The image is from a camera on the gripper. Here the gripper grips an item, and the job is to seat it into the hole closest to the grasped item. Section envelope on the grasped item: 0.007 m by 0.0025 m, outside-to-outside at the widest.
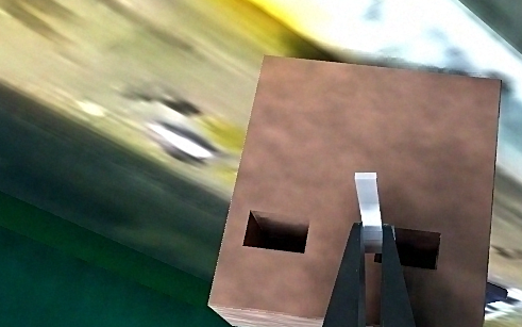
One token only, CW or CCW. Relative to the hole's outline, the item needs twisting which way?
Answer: CW

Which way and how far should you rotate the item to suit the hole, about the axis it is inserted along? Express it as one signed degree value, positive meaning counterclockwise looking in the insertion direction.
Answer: -6.7°

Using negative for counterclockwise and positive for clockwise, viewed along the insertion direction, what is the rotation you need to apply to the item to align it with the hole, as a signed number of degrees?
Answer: +6.7°

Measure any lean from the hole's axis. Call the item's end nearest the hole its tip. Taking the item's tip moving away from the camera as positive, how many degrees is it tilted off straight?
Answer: -3.1°

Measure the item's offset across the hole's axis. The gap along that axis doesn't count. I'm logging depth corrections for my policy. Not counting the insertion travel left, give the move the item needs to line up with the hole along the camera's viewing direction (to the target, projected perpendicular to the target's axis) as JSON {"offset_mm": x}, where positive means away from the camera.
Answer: {"offset_mm": 0.7}

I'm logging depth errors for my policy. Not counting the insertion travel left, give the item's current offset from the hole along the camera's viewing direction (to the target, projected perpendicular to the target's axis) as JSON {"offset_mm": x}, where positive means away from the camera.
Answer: {"offset_mm": -0.7}

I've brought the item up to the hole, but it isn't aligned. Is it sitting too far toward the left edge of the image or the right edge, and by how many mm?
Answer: The left edge, 5.8 mm
